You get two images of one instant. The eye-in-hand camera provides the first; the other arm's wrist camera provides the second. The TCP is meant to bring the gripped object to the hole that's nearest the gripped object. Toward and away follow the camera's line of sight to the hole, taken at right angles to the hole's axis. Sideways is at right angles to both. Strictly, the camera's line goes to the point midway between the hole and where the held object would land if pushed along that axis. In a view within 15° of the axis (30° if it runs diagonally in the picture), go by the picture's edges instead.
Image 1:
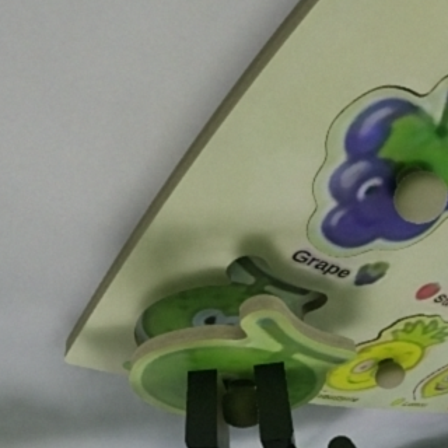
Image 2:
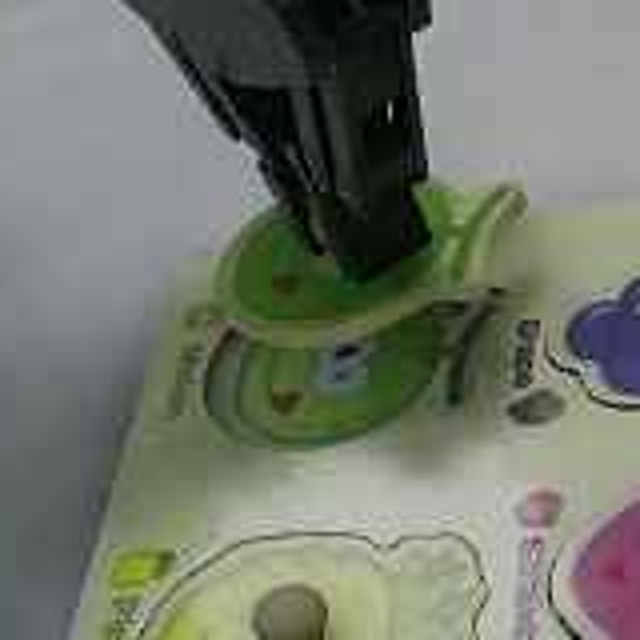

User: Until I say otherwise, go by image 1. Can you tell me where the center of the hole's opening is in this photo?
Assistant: (230, 325)

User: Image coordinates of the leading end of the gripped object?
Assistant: (239, 365)

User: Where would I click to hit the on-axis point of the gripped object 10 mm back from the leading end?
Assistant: (241, 400)

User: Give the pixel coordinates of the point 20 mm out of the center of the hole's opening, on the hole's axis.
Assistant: (239, 384)

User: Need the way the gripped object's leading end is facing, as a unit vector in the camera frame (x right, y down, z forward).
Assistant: [-0.08, -0.73, 0.68]

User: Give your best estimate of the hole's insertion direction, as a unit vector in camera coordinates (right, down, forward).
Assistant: [-0.17, -0.73, 0.67]

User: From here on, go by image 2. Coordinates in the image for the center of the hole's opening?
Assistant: (360, 349)

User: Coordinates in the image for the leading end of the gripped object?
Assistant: (380, 254)

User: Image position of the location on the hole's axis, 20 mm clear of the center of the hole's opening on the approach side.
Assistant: (326, 280)

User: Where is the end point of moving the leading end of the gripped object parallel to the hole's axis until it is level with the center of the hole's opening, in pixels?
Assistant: (411, 323)

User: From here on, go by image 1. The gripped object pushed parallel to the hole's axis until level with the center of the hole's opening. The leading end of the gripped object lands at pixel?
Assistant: (230, 304)

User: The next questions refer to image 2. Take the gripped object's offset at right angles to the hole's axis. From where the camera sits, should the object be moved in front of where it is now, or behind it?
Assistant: in front

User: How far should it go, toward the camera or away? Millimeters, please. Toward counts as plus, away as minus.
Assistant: +2.1 mm

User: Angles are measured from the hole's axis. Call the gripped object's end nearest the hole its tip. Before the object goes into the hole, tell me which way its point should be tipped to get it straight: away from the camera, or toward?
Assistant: Away

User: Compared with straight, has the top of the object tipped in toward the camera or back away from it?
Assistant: It has tipped 5 degrees back away from the camera.
